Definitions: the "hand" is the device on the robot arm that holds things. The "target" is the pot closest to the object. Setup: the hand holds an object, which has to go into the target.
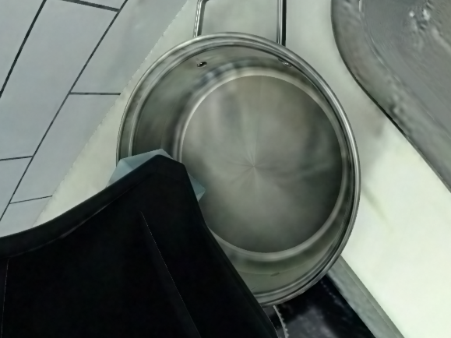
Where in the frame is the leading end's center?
[168, 191]
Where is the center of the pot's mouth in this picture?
[215, 177]
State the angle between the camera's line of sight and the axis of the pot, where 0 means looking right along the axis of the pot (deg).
34 deg
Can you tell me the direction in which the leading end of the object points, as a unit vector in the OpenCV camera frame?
[0.56, -0.10, 0.82]
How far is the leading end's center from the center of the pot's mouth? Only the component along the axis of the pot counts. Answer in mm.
2 mm
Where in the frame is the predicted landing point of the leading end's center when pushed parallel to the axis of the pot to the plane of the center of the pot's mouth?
[172, 190]
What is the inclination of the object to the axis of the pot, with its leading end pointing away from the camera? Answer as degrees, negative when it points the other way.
2
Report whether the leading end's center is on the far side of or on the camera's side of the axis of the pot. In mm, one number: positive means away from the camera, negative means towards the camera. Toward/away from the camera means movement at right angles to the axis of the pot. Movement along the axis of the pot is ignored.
20
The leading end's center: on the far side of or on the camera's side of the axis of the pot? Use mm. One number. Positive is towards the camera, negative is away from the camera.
-20
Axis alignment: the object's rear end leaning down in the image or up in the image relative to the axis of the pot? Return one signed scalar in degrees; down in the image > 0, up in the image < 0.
5
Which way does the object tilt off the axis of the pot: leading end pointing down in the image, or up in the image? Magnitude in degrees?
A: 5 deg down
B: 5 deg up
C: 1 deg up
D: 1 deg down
B
